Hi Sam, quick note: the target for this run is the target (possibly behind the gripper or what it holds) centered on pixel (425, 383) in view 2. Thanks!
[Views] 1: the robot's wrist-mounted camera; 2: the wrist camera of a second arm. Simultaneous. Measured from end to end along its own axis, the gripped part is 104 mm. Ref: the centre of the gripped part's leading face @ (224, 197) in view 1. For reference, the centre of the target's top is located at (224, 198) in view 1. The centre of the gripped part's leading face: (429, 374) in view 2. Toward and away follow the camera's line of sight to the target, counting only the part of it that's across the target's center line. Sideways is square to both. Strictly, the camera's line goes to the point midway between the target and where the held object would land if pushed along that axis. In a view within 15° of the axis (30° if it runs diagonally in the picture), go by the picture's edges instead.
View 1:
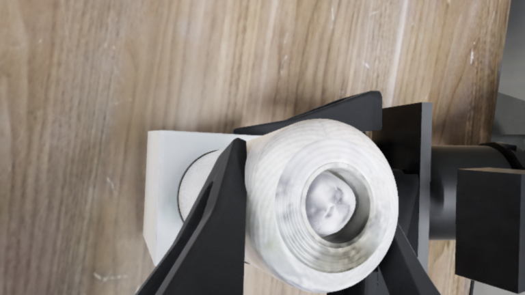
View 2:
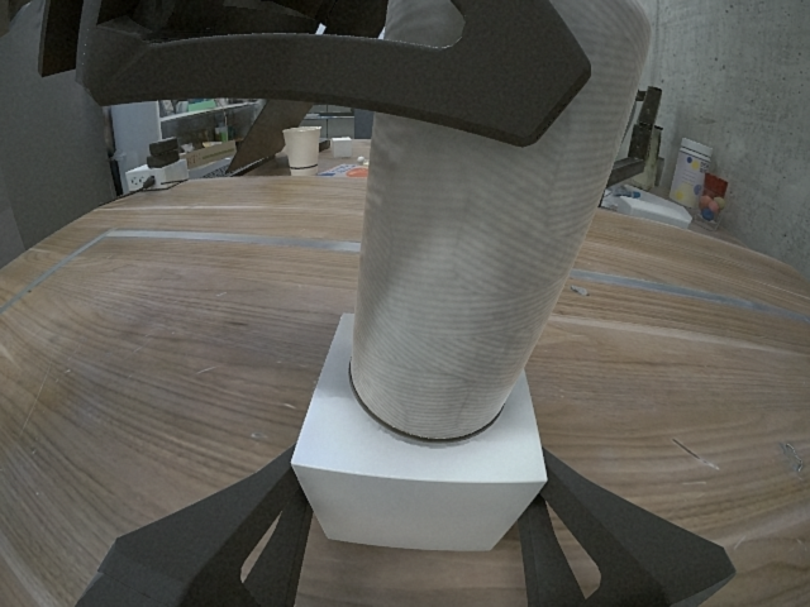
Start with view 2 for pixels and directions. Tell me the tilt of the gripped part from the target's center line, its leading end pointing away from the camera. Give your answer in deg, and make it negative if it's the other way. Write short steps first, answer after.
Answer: Leading end at (429, 374)
50 mm back along its center line: (473, 217)
If it were straight, that would be at (445, 211)
The difference has a component of 1.4 px nearer to the camera
At about 1.52 px/mm, that's 1.4 / 1.52 = 0.9 mm
Its rear end leans asin(0.9 / 50) = 1° that way, so its leading end points further from the camera
Final answer: 1
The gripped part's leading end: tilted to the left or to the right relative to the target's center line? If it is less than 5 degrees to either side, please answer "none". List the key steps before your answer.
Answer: Leading end at (429, 374)
50 mm back along its center line: (473, 217)
If it were straight, that would be at (445, 211)
The difference has a component of 28.3 px to the right
At about 4.59 px/mm, that's 28.3 / 4.59 = 6.2 mm
Its rear end leans asin(6.2 / 50) = 7° that way, so its leading end points to the left
Final answer: Left
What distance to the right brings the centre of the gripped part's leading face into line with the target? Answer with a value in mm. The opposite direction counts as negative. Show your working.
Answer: Leading end at (429, 374), target at (425, 383)
Gap along the axis ≈ 3.3 mm
Pushed straight on, it lands at (428, 381)
Its miss has a component of 3.2 px to the right
Scale that way ≈ 3.3 px/mm
Offset = 3.2 / 3.3 = 1.0 mm
Final answer: -1.0
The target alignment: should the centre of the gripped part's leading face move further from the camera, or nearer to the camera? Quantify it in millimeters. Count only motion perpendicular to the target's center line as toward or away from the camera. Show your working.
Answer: View 2: leading end at (429, 374), target at (425, 383)
View 1: leading end at (224, 197), target at (224, 198)
Let g be the gap along the axis, d the offset away from view 2's camera, and s the offset to the right in view 2
s ≈ 1.0 mm
In view 2 it looks 2.7 mm out along the axis: 0.68 g + 0.73 d = 2.7
In view 1 it looks 0.1 mm out along the axis: 0.3 g - 0.87 d - 0.4 s = 0.1
Solving: g = 3.3 mm, d = 0.6 mm
Final answer: Nearer, 0.6 mm
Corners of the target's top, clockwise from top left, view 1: (160, 129), (287, 136), (280, 260), (153, 267)
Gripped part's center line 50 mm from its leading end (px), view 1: (263, 199)
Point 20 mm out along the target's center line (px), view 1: (235, 204)
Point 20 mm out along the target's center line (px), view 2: (430, 332)
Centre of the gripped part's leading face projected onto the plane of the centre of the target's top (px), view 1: (223, 196)
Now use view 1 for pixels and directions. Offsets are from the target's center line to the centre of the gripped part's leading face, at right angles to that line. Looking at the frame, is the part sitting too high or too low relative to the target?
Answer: Too high
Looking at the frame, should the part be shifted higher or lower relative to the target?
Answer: Lower
